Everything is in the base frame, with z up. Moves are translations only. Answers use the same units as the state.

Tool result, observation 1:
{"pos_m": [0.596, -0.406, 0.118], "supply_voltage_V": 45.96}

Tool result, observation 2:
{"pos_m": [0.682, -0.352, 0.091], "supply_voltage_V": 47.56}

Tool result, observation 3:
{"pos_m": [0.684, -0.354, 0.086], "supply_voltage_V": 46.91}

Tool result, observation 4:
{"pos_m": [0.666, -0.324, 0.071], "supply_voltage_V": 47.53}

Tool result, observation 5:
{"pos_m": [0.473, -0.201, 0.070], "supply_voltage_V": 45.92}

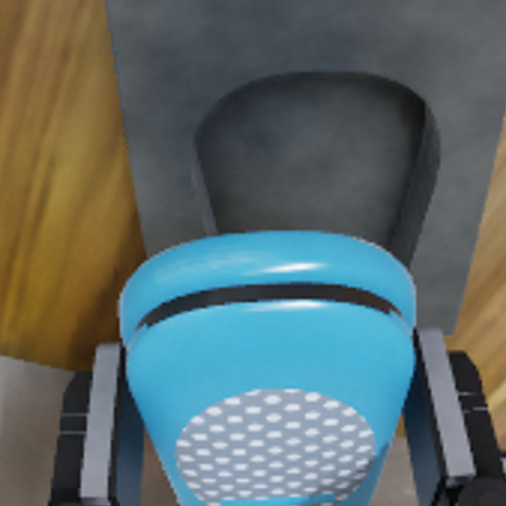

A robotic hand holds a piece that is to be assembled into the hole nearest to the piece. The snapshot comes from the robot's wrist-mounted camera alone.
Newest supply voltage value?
45.92 V
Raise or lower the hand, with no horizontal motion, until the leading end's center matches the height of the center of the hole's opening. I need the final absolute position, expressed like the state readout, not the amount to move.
[0.473, -0.201, 0.031]
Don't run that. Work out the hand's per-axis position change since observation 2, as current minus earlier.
[-0.209, 0.151, -0.021]
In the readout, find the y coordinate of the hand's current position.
-0.201
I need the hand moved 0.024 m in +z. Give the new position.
[0.473, -0.201, 0.094]
